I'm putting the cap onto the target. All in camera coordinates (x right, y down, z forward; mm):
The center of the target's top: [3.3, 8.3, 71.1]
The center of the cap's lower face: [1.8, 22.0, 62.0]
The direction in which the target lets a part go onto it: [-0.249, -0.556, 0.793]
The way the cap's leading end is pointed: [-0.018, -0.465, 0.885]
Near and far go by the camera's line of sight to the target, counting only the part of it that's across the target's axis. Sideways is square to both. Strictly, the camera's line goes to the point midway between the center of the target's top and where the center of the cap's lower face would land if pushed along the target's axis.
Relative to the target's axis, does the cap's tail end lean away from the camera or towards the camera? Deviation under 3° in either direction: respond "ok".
Towards
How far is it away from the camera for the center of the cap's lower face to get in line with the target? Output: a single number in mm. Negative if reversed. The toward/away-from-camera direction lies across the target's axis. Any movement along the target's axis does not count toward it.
-4
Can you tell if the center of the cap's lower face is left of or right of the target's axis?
Left
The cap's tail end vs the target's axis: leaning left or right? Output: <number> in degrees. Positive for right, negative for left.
-11
